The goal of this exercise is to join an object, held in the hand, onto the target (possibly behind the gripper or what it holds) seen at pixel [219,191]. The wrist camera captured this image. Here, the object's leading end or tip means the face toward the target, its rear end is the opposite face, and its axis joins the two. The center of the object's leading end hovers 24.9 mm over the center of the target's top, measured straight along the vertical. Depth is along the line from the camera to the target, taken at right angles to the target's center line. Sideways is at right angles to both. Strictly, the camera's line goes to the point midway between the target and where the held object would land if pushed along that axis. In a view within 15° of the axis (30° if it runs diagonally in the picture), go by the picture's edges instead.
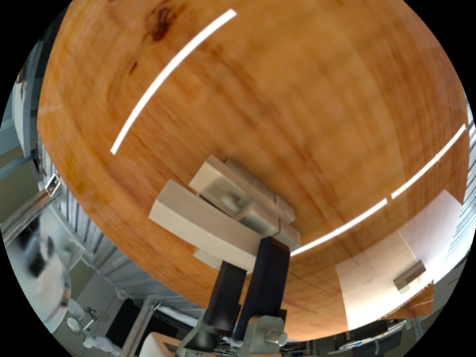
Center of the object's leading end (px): (221, 225)
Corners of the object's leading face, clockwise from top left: (170, 177), (281, 245), (256, 254), (160, 198)
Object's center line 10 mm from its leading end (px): (216, 239)
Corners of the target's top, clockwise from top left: (205, 160), (253, 197), (231, 217), (187, 185)
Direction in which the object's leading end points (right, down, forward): [0.22, -0.65, 0.73]
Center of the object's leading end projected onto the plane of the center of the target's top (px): (229, 201)
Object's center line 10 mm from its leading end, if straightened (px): (216, 237)
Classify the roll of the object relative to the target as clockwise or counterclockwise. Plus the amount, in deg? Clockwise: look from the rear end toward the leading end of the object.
Clockwise, 1 degree
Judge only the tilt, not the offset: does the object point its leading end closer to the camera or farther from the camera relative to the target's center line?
Closer
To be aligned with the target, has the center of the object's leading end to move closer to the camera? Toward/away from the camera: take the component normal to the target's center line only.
Yes
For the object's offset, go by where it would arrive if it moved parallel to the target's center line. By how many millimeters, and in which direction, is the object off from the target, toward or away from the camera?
4.0 mm away from the camera
